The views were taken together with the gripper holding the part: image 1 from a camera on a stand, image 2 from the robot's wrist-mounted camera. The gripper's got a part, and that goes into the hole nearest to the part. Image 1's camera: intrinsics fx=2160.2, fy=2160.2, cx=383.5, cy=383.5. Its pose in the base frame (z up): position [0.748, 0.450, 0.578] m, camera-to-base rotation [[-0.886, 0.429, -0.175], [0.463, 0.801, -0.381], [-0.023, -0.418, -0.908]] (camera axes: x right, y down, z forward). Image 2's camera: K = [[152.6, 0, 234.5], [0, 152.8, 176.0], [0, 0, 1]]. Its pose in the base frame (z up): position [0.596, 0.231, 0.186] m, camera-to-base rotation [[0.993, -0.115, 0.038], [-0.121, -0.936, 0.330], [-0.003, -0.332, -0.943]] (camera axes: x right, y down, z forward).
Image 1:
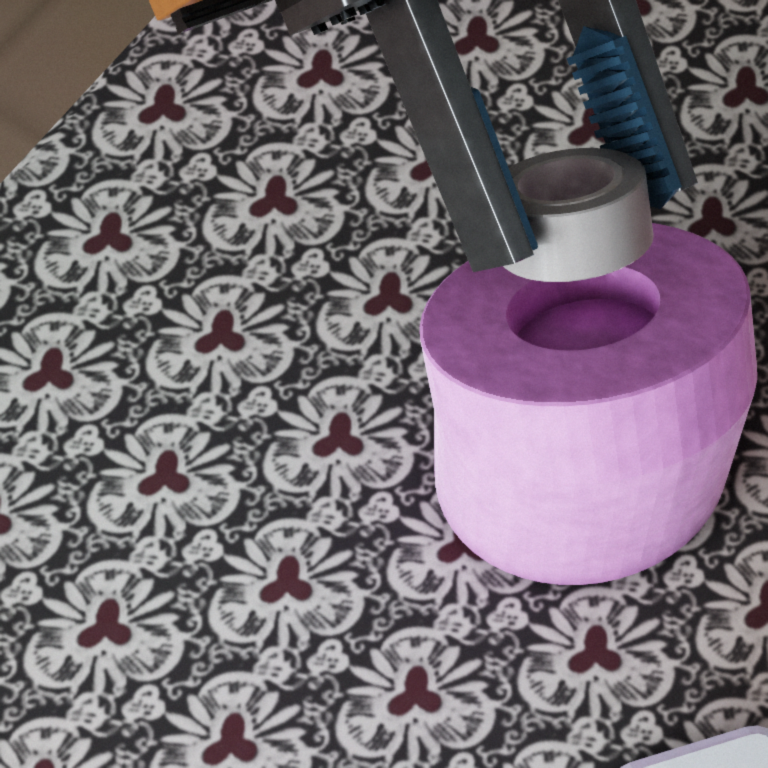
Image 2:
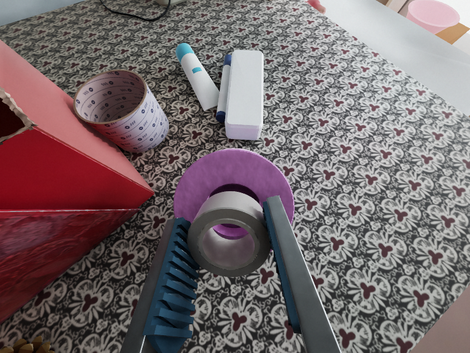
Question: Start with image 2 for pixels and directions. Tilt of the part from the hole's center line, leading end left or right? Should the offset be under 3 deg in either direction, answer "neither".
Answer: neither
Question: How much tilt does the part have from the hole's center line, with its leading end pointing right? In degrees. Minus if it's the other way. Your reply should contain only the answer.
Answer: 1
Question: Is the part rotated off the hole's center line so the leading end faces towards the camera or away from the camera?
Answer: Towards
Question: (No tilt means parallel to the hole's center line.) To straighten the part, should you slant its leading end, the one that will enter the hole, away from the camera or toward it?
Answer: away
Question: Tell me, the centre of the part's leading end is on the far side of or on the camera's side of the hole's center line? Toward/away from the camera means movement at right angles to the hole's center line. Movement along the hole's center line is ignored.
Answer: Camera's side
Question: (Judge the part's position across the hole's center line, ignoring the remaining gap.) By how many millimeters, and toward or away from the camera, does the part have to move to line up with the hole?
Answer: 2 mm away from the camera.
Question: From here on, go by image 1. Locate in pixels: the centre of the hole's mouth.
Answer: (582, 306)
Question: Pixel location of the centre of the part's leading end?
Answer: (575, 246)
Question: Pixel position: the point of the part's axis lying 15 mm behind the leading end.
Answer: (568, 192)
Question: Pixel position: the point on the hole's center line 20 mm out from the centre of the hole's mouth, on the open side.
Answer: (573, 240)
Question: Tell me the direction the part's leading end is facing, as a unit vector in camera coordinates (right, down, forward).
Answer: [0.17, 0.86, 0.48]
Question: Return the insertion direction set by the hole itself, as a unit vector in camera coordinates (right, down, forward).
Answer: [0.17, 0.81, 0.56]
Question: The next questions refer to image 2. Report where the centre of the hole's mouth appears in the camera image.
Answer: (233, 211)
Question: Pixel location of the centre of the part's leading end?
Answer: (231, 222)
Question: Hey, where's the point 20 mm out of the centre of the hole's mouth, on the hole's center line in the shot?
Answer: (231, 225)
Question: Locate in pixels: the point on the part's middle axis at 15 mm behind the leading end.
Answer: (228, 240)
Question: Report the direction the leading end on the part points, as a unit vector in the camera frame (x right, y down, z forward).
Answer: [0.06, -0.30, 0.95]
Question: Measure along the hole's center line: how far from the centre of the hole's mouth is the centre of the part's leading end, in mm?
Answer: 19 mm
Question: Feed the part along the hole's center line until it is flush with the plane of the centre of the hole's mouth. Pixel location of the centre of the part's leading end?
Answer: (233, 208)
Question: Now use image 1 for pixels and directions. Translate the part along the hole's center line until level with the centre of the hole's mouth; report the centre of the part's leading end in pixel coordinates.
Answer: (584, 309)
